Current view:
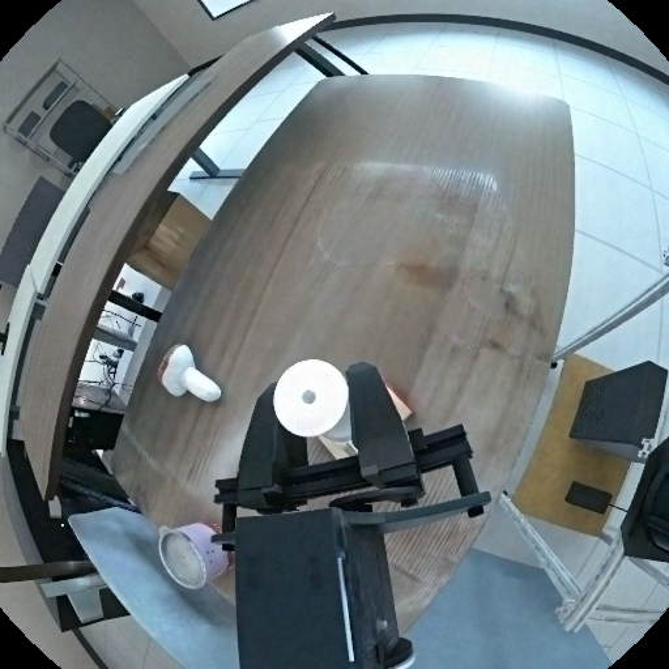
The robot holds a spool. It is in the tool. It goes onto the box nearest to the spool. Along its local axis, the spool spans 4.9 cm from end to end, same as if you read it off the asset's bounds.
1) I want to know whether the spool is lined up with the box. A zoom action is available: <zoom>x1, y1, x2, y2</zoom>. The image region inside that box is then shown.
<zoom>240, 270, 490, 520</zoom>
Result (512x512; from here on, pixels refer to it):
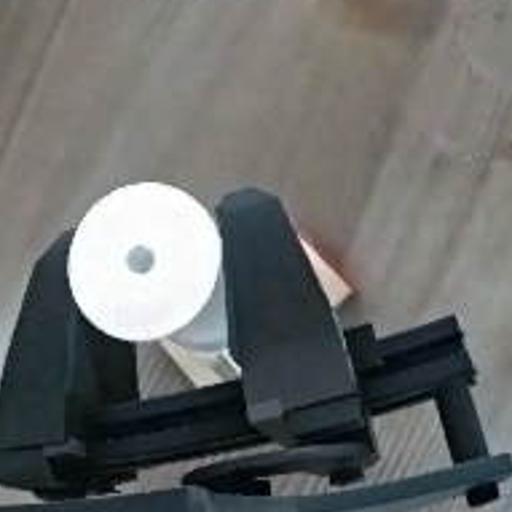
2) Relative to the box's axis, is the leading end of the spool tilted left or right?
Left
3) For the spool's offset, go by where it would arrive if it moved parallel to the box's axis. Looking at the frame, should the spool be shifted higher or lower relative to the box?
Lower
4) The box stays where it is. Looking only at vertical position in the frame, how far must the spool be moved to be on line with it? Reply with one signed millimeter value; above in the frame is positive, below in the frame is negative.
-4 mm
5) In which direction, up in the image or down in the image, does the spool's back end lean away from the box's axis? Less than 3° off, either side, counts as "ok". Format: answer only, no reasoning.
Up
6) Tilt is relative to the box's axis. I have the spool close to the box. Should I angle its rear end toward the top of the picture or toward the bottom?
Bottom
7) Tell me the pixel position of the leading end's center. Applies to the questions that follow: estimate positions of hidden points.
[208, 294]
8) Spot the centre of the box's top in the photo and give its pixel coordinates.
[244, 307]
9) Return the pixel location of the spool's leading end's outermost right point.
[266, 294]
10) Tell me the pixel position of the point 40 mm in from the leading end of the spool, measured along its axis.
[156, 268]
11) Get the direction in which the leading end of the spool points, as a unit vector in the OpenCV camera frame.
[0.28, 0.38, 0.88]
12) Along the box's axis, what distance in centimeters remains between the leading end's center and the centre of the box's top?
Unclear when looking along the axis: about 8 to 10.5 cm. A look from the side would settle it.
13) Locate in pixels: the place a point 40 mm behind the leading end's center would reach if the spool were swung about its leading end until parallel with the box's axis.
[145, 291]
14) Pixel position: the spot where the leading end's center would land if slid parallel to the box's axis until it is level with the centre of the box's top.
[275, 297]
